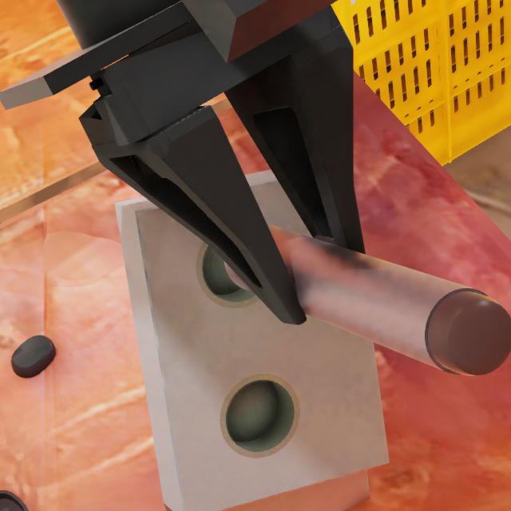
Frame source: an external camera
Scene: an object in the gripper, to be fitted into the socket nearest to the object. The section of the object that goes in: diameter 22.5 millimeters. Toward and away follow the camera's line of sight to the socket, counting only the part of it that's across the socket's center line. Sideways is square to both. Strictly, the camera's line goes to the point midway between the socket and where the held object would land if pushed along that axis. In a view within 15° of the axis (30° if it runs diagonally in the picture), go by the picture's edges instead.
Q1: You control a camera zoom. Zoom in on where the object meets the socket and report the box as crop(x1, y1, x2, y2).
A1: crop(110, 130, 390, 410)
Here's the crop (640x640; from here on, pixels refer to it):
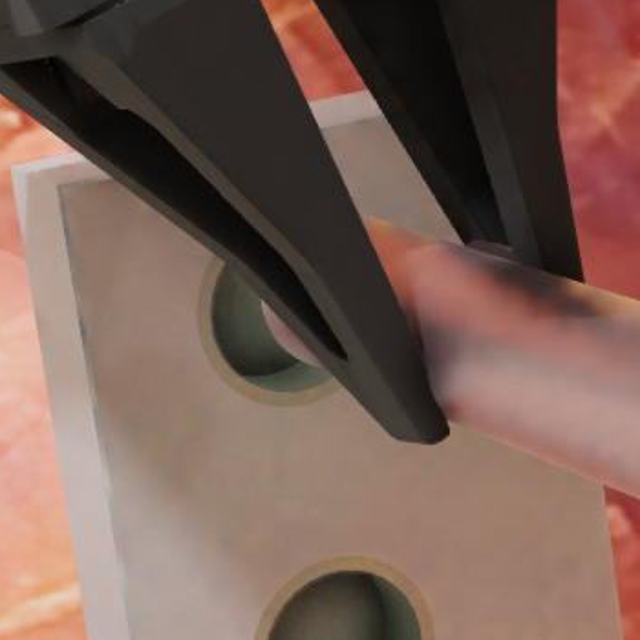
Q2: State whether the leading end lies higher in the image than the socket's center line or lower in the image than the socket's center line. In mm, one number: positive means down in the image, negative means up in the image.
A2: -4.9
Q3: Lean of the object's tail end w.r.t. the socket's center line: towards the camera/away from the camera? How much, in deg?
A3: 1° away
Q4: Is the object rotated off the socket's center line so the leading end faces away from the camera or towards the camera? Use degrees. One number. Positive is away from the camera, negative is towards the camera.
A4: -1
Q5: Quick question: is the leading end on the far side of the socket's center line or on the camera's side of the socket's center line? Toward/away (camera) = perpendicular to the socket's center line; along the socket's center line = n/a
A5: Camera's side
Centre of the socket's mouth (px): (292, 307)
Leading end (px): (334, 288)
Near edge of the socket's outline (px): (218, 276)
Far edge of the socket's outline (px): (365, 337)
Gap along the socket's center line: 24.7 mm
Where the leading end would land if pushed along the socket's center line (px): (271, 262)
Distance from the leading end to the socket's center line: 7.7 mm
